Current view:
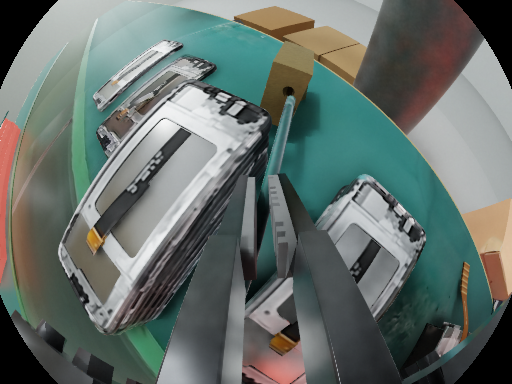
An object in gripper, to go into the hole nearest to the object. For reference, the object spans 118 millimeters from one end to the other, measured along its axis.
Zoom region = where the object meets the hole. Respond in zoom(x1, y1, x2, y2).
zoom(230, 50, 330, 150)
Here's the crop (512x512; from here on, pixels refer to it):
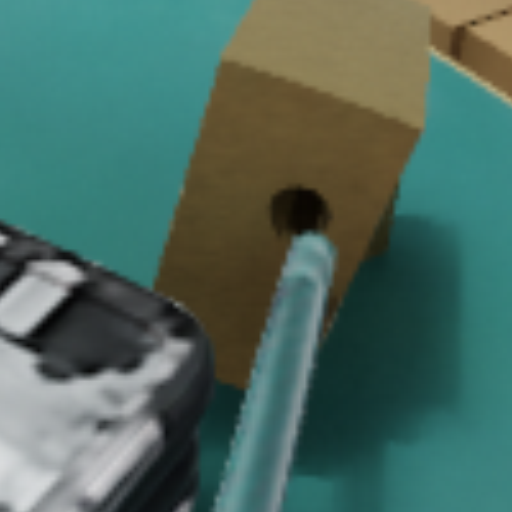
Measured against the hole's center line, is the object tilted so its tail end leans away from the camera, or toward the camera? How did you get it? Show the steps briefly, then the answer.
If it were straight, the object would be seen about 32° from end-on
It's seen about 38° from end-on
Its tail end leans 38 - 32 = 6° away from the camera, so its leading end points toward the camera
Answer: Away
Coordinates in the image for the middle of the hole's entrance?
[300, 217]
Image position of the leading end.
[315, 250]
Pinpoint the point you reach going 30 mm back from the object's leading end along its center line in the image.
[271, 428]
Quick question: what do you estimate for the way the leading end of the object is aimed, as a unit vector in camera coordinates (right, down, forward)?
[0.26, -0.89, 0.37]
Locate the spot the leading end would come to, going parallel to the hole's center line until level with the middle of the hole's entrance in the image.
[319, 233]
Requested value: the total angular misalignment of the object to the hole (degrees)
6°
